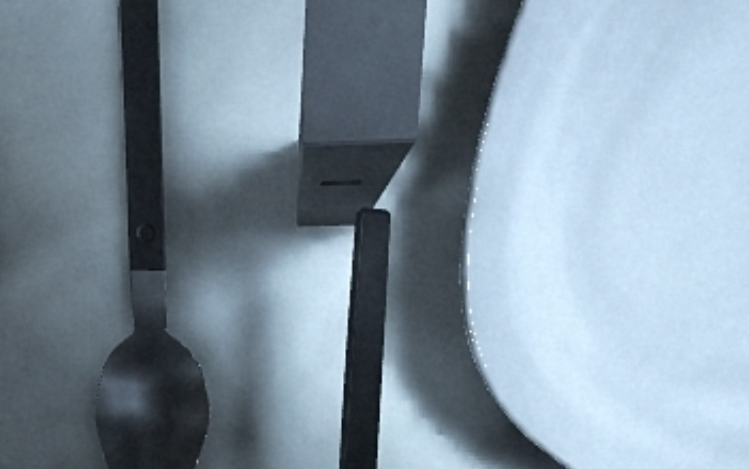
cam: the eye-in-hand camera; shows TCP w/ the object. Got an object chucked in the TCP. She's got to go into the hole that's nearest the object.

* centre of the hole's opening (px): (341,182)
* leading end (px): (373,208)
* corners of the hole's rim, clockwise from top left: (321,181), (364,179), (361,184), (320,186)
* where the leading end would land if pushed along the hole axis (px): (375,177)
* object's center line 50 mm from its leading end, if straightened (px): (362,415)
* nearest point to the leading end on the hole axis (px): (340,213)
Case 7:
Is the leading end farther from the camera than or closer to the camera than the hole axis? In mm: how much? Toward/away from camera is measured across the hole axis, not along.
closer, 2.9 mm
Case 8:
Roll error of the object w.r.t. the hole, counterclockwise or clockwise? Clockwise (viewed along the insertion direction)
clockwise
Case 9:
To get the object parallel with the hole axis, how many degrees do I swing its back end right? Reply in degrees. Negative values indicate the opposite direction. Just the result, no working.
1
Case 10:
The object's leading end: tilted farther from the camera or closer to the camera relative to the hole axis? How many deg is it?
farther, 1°
